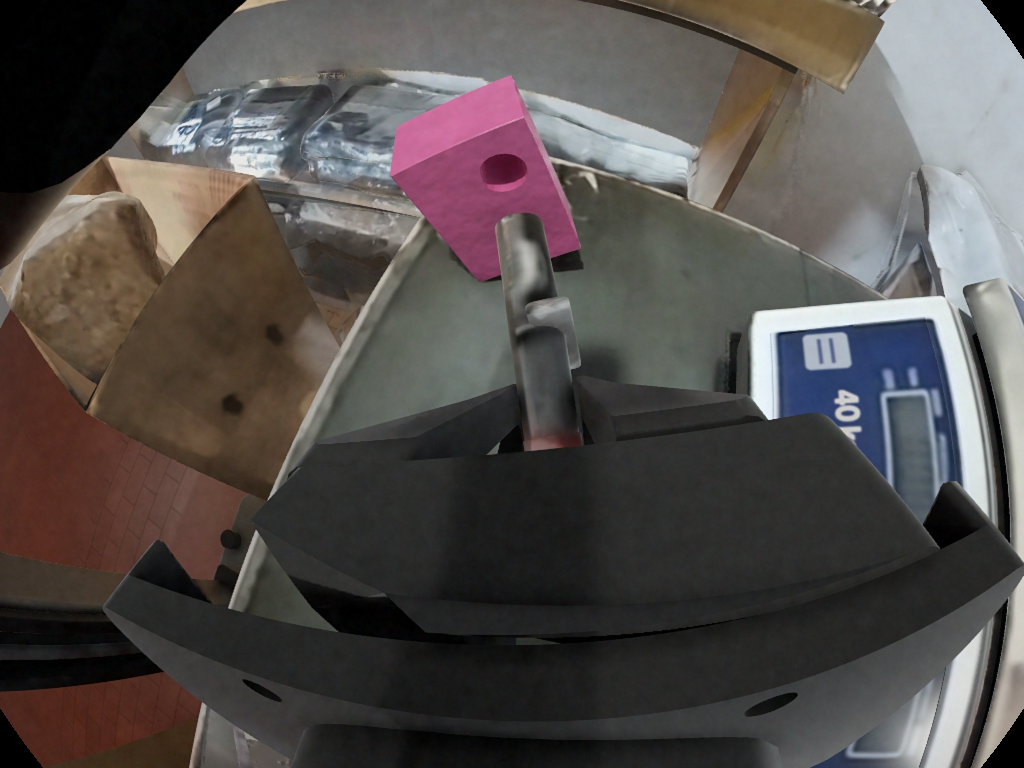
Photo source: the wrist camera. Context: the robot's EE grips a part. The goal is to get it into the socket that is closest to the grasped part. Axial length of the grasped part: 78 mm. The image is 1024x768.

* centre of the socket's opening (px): (503, 173)
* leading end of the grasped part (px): (518, 225)
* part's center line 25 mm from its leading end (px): (529, 291)
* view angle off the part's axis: 55°
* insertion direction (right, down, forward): [-0.12, -0.91, 0.40]
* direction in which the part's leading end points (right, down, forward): [-0.13, -0.96, 0.24]
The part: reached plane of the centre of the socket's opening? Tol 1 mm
no
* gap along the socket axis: 29.8 mm
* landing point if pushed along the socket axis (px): (508, 173)
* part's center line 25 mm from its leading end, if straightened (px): (529, 284)
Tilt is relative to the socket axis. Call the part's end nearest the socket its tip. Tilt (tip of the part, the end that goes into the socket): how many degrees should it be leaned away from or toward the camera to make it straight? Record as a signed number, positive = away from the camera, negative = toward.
10°
